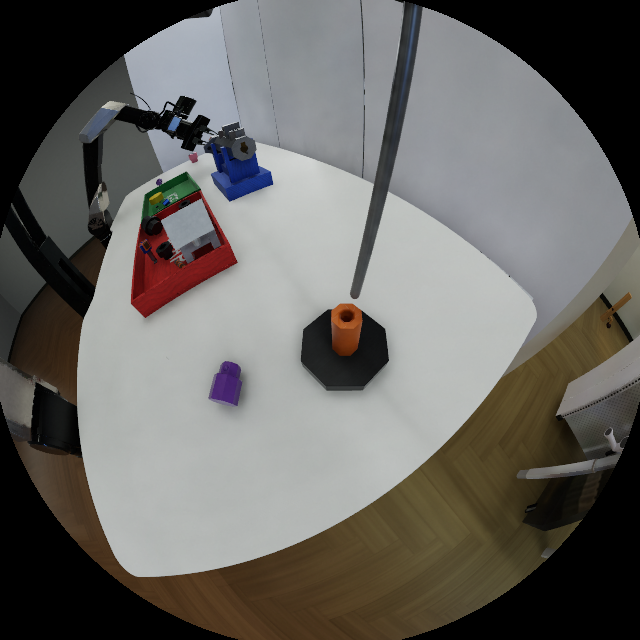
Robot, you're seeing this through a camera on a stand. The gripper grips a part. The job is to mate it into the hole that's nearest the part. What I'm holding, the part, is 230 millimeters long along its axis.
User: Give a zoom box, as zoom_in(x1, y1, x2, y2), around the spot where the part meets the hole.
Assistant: zoom_in(290, 250, 390, 350)
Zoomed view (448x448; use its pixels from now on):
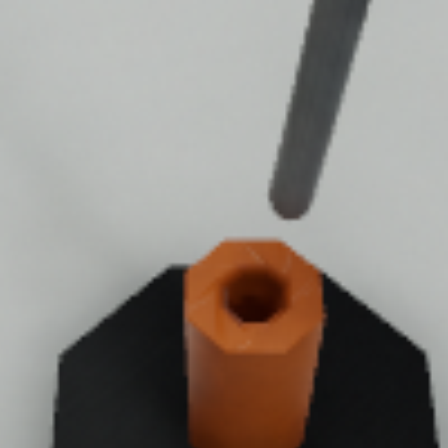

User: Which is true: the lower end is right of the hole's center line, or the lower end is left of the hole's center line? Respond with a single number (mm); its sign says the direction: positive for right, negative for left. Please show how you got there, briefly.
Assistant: Lower end at x=287, y=209, hole at x=254, y=293
Gap along the axis ≈ 11.8 mm
Pushed straight in, it lands at x=283, y=258
Its miss has a component of 26.2 px right
Scale that way ≈ 6.8 px/mm
Offset = 26.2 / 6.8 = 3.9 mm
Final answer: 3.9

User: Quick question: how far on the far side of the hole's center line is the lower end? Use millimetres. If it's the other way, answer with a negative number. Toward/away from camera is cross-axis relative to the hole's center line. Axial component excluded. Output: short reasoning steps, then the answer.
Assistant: Lower end at x=287, y=209, hole at x=254, y=293
Gap along the axis ≈ 11.8 mm
Pushed straight in, it lands at x=283, y=258
Its miss has a component of 37.0 px away from the camera
Scale that way ≈ 5.59 px/mm
Offset = 37.0 / 5.59 = 6.6 mm
Final answer: 6.6

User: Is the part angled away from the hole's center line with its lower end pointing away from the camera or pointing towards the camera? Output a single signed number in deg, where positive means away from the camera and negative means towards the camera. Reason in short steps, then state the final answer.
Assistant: Lower end at x=287, y=209
20 mm back along its center line: x=314, y=106
If it were straight, that would be at x=296, y=108
The difference has a component of 5.0 px away from the camera
At about 5.71 px/mm, that's 5.0 / 5.71 = 0.9 mm
Its upper end leans asin(0.9 / 20) = 3° that way, so its lower end points towards the camera
Final answer: -3
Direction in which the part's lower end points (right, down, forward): [-0.06, 0.56, 0.82]
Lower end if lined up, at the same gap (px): x=257, y=244
